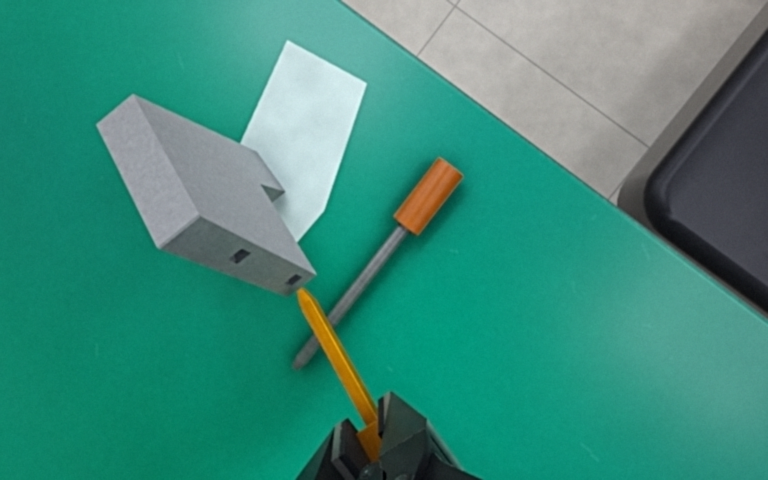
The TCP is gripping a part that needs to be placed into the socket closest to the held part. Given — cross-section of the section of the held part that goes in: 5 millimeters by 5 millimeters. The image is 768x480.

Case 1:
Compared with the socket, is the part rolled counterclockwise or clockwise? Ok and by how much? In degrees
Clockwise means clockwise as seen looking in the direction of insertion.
Unclear from this view: somewhere between 14 degrees clockwise and 20 degrees counterclockwise. I'd look again from closer, or from another side.
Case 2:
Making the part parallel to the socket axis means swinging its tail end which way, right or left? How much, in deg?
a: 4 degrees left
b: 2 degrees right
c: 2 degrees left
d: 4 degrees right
b
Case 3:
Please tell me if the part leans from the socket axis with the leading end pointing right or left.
right
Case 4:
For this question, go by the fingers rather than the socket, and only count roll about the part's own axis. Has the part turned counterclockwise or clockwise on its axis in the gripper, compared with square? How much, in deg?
Hard to tell from this view: probably between 24 degrees clockwise and 10 degrees counterclockwise. A closer look or another angle would help.
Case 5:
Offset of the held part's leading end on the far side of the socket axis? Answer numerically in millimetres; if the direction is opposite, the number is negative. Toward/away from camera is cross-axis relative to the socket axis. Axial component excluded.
-0.1
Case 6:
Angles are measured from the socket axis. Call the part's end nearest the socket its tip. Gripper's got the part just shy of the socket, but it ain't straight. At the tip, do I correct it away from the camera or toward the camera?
Away
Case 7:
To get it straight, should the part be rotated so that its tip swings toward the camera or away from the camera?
Away from the camera
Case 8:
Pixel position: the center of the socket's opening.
(293, 280)
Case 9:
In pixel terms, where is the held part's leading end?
(300, 289)
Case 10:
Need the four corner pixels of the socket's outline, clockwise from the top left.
(283, 283), (295, 273), (302, 277), (290, 286)
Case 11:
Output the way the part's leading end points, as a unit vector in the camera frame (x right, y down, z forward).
[-0.51, -0.80, 0.31]
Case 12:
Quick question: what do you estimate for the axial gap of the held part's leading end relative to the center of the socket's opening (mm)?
4.7 mm
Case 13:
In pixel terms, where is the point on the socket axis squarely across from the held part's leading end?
(299, 290)
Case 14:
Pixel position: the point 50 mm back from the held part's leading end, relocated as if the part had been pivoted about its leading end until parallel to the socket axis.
(371, 407)
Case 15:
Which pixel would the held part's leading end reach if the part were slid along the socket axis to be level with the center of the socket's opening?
(294, 279)
